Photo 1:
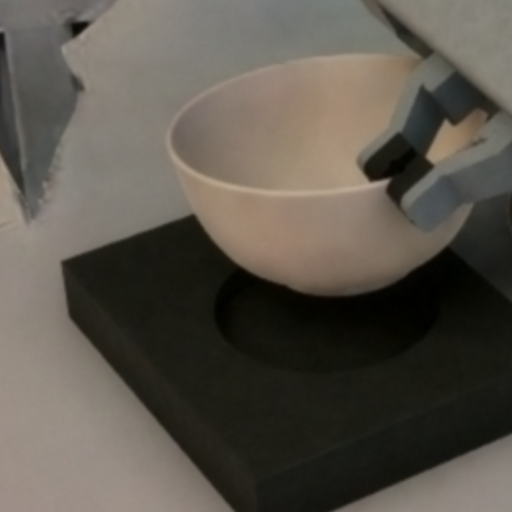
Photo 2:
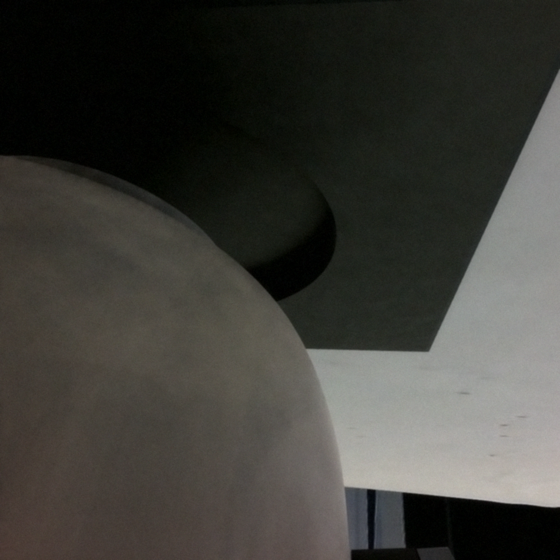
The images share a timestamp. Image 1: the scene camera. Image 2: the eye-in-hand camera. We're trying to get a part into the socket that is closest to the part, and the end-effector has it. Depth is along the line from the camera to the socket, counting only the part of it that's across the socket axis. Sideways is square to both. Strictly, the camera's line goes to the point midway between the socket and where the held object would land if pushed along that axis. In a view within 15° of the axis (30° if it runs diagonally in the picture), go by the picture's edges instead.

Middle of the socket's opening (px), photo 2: x=153, y=236
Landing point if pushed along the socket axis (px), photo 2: x=110, y=204
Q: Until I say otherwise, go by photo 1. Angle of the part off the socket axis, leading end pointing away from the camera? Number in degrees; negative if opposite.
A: -7.2
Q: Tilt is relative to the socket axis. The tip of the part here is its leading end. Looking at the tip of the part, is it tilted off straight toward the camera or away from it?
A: Toward
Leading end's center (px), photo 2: x=99, y=247
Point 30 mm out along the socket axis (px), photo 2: x=128, y=360
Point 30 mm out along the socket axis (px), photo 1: x=323, y=236
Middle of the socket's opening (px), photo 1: x=327, y=302
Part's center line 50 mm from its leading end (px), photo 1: x=332, y=139
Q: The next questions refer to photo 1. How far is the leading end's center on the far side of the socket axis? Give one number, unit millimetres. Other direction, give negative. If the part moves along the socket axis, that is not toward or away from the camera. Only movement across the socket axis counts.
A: +11
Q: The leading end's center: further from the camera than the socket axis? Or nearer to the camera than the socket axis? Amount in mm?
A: Further, 11 mm
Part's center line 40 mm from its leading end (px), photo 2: x=15, y=447
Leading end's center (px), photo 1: x=346, y=261
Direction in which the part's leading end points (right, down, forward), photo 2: [0.19, -0.86, 0.47]
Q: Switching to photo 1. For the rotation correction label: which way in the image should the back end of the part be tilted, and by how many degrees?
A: Right, 2.9°
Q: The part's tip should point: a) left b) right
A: a
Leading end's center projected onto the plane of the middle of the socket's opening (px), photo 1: x=347, y=284
